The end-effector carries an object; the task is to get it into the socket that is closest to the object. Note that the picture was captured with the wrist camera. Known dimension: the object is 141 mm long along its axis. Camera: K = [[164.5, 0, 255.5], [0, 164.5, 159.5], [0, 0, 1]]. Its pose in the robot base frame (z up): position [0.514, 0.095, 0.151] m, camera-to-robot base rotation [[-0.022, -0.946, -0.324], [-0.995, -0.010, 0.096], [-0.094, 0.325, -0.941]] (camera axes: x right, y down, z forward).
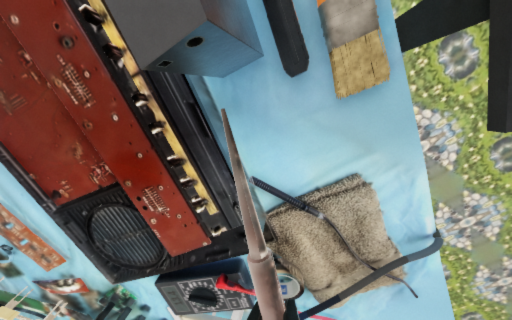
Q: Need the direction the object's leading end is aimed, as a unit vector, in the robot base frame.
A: [0.95, 0.23, -0.21]

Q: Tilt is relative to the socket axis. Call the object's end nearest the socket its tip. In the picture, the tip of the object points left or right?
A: right

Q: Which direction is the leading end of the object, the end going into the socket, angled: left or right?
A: right

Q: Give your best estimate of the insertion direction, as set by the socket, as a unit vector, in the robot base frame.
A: [0.94, 0.34, 0.00]

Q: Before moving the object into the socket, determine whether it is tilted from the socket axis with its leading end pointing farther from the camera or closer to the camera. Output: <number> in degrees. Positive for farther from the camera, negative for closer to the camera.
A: 10

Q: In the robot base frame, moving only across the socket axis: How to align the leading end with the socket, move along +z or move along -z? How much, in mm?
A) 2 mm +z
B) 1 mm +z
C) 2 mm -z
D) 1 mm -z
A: C

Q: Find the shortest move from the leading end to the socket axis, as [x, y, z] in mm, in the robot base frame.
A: [-0.1, 0.3, -1.8]

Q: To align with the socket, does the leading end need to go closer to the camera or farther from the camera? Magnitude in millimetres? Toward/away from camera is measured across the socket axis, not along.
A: 2 mm farther

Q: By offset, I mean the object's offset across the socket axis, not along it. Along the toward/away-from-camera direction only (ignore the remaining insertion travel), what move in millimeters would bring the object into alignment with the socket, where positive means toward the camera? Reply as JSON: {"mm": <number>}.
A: {"mm": -2}
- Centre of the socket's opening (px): (195, 42)
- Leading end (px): (222, 109)
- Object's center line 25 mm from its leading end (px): (236, 162)
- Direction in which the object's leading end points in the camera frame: [-0.23, -0.97, -0.08]
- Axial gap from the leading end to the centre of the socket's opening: 28 mm
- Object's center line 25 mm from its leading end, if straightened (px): (243, 158)
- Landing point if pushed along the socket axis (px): (193, 40)
